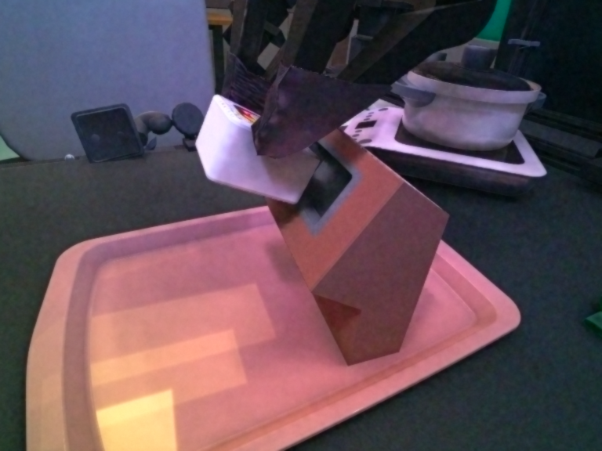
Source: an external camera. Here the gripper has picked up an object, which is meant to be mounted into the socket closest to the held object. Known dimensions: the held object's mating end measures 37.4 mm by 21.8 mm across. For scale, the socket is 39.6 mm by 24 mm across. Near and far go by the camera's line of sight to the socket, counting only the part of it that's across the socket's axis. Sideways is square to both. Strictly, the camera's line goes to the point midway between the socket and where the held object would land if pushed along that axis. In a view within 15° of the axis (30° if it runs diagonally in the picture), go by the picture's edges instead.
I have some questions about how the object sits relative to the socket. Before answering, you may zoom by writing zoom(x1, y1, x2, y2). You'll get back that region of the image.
zoom(170, 70, 420, 320)
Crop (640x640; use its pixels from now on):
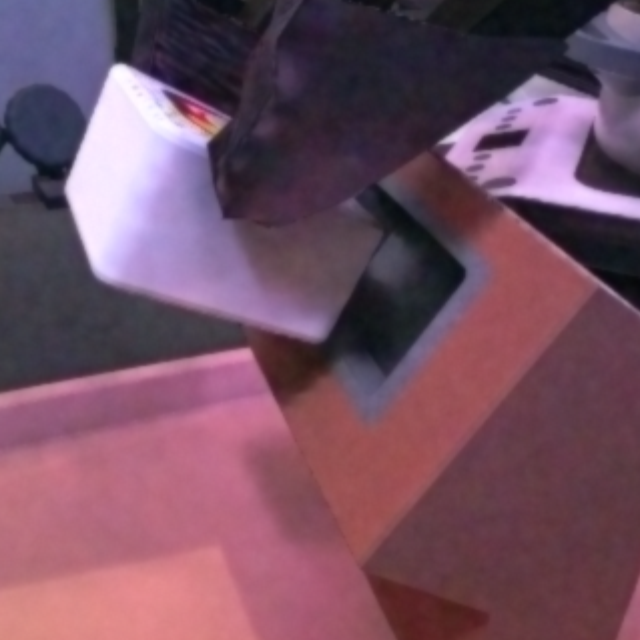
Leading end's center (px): [319, 245]
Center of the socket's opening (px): [370, 278]
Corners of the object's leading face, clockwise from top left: [311, 155], [392, 230], [328, 349], [261, 257]
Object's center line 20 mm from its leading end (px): [213, 204]
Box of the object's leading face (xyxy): [261, 155, 392, 349]
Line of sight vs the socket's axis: 57.5°
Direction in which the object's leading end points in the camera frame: [0.82, 0.24, 0.53]
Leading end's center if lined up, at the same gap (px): [343, 262]
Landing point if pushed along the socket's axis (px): [345, 261]

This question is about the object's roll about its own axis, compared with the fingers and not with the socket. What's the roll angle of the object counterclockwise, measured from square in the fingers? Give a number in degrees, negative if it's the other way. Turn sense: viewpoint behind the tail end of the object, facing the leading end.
-6.7

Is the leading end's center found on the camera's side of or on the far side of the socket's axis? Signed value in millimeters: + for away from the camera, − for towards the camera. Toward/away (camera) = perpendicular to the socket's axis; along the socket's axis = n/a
9.6

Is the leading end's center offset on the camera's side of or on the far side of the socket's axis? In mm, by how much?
Far side, 9.6 mm

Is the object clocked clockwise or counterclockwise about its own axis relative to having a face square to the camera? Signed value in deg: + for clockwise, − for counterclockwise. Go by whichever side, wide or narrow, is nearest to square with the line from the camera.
13.4

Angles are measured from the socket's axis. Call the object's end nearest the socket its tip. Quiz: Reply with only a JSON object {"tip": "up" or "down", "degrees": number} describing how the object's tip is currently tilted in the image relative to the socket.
{"tip": "up", "degrees": 8.4}

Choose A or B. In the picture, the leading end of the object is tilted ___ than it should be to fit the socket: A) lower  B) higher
B
